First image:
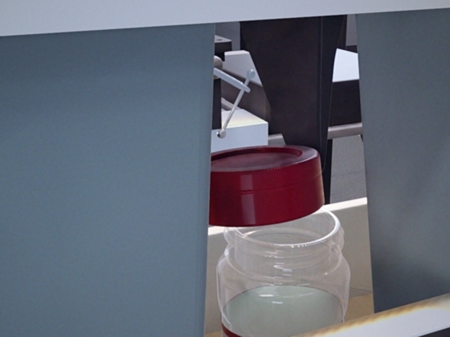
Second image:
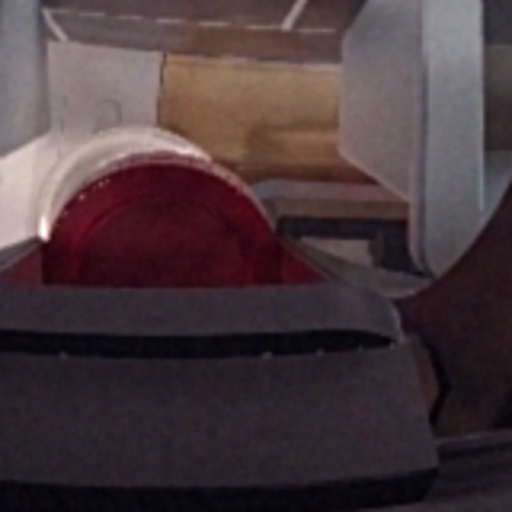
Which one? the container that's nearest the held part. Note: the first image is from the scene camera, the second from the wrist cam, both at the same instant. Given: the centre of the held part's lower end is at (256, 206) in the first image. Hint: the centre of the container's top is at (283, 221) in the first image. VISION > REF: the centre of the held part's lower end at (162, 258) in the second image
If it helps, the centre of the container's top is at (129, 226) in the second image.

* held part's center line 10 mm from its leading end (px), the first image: (253, 177)
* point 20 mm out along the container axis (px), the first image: (284, 163)
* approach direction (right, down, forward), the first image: [0.02, 0.94, 0.34]
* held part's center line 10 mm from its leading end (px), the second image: (161, 270)
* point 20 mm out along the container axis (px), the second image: (122, 230)
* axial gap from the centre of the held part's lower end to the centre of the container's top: 4 mm
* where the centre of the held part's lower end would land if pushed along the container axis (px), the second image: (162, 257)
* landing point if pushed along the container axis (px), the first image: (256, 218)
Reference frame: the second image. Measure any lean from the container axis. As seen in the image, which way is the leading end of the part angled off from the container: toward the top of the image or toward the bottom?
top
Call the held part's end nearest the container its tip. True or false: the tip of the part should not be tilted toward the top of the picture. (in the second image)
True
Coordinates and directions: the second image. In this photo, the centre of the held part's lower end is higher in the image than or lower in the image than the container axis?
lower
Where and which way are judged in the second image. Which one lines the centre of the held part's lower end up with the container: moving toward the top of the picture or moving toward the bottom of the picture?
up
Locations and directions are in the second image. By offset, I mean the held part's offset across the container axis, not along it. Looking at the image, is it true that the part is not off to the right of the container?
No
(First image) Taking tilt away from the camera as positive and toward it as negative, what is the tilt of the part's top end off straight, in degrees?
+8°
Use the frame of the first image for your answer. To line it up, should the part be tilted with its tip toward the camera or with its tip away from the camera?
Tilt it 8° with its tip away from the camera.
